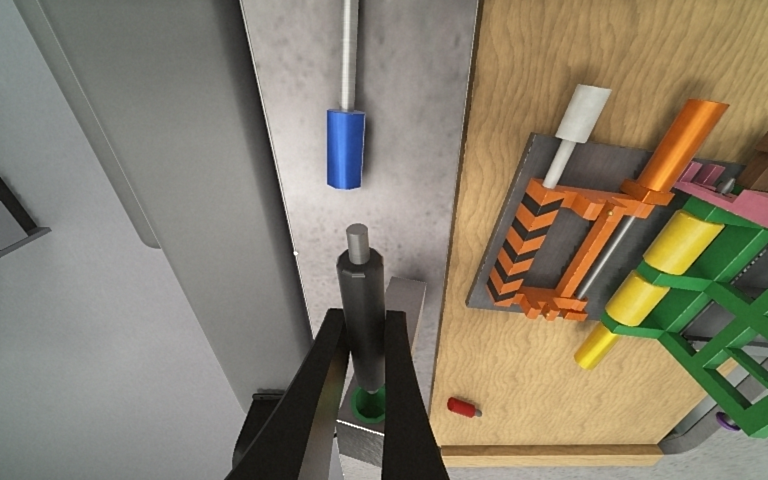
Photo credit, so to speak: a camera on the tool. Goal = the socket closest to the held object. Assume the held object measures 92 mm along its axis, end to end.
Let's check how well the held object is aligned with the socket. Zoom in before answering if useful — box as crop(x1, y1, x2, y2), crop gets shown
crop(290, 330, 440, 480)
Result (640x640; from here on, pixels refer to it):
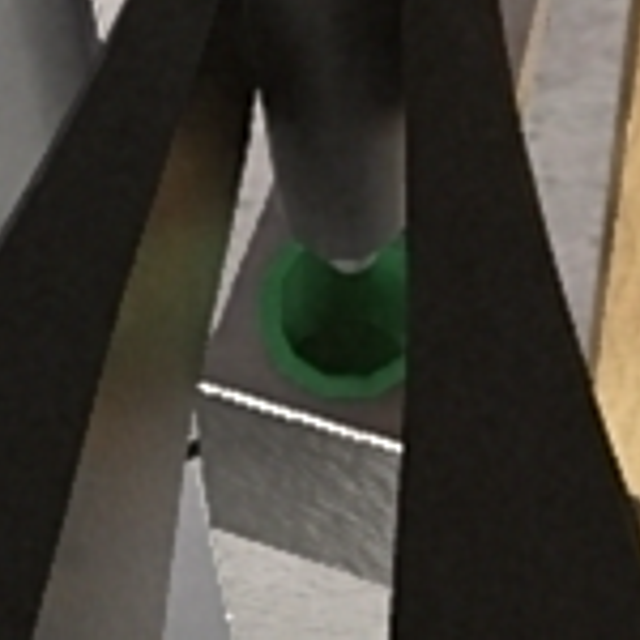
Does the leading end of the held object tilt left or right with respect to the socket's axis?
right
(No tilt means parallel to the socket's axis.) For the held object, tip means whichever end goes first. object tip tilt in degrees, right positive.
3
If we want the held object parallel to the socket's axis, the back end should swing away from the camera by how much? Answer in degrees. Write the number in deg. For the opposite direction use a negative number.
6
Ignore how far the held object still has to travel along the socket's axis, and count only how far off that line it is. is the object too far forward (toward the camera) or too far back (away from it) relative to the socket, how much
too far forward, 2 mm
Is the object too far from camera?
No
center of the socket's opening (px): [349, 302]
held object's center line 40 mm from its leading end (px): [331, 36]
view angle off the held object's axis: 25 degrees
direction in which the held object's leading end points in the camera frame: [0.02, 0.79, 0.62]
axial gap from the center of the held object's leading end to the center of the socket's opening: 15 mm
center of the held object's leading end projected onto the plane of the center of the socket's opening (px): [351, 318]
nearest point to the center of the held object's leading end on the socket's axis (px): [350, 229]
